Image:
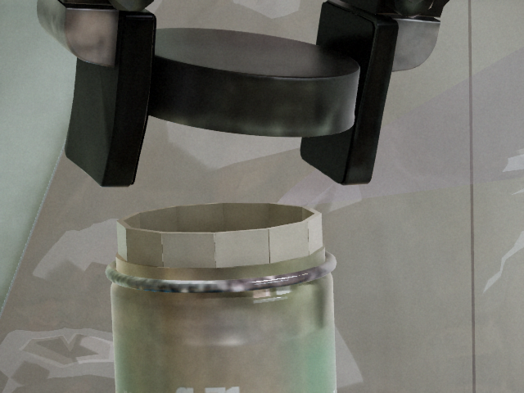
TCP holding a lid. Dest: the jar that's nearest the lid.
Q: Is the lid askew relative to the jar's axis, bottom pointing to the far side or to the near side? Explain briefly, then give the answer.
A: If it were straight, the lid would be seen about 84° from end-on
It's seen about 78° from end-on
Its rear end leans 84 - 78 = 6° to the near side, so its bottom points to the far side
Answer: far side

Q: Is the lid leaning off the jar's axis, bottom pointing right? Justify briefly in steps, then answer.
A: Bottom at (236,108)
10 mm back along its center line: (242,62)
If it were straight, that would be at (234,61)
The difference has a component of 7.4 px right
At about 4.74 px/mm, that's 7.4 / 4.74 = 1.6 mm
Its rear end leans asin(1.6 / 10) = 9° that way, so its bottom points left
Answer: no

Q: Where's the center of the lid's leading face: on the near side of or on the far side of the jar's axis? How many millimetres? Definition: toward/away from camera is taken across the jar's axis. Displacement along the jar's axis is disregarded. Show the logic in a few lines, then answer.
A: Bottom at (236,108), jar at (218,217)
Gap along the axis ≈ 23.6 mm
Pushed straight on, it lands at (241,218)
Its miss has a component of 2.5 px to the near side
Scale that way ≈ 0.71 px/mm
Offset = 2.5 / 0.71 = 3.5 mm
Answer: 3.5 mm to the near side

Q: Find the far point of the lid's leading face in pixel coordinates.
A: (237,85)

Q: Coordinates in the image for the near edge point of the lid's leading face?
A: (236,134)

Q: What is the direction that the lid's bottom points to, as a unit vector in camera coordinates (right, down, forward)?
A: [-0.12, 0.96, 0.25]
